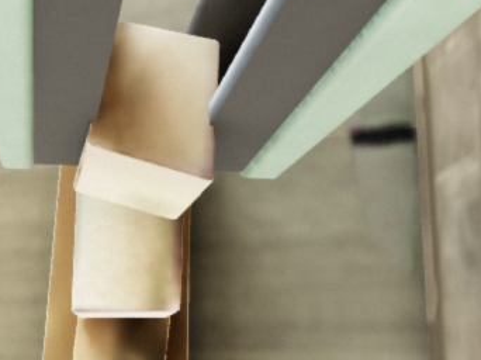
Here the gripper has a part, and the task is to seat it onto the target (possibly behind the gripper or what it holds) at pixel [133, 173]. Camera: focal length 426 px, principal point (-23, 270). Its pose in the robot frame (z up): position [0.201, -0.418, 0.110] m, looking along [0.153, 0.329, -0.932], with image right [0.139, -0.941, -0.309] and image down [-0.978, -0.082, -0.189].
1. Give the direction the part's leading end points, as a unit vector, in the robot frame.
[-0.13, 0.17, -0.98]
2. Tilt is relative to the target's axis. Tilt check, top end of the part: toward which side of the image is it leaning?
Right
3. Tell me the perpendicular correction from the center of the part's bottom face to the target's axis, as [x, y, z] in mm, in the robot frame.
[-0.1, -0.1, 0.0]
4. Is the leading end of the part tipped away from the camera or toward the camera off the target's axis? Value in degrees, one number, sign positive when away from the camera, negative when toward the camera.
-8
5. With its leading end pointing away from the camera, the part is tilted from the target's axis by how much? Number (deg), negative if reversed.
-8
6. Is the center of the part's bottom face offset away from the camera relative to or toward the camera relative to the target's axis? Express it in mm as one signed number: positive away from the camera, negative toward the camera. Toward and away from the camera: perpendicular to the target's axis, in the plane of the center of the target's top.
0.1
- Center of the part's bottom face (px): (134, 149)
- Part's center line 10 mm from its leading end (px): (152, 104)
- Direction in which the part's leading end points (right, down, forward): [0.12, 0.30, 0.95]
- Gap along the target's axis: 8.7 mm
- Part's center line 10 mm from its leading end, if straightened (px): (136, 114)
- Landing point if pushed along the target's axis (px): (132, 173)
